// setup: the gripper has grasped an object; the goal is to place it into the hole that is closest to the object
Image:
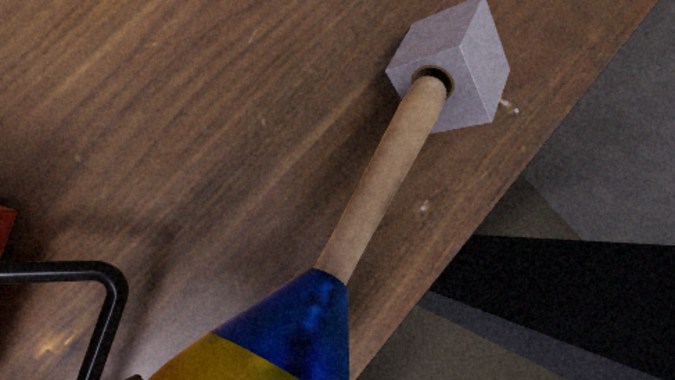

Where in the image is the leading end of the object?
(431, 87)
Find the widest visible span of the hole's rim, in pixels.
38 px
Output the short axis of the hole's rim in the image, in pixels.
32 px
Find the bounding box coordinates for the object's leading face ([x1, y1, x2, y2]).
[416, 73, 446, 101]
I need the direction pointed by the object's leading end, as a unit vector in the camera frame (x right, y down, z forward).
[0.45, -0.77, 0.46]
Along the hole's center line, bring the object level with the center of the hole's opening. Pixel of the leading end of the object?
(436, 77)
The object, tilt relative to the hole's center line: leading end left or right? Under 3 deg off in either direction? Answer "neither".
neither
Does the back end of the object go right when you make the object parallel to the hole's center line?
Yes
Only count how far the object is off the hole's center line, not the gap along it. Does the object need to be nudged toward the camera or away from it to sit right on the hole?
Away from it
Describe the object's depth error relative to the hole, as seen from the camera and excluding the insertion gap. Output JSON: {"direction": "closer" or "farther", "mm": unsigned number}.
{"direction": "closer", "mm": 4.4}
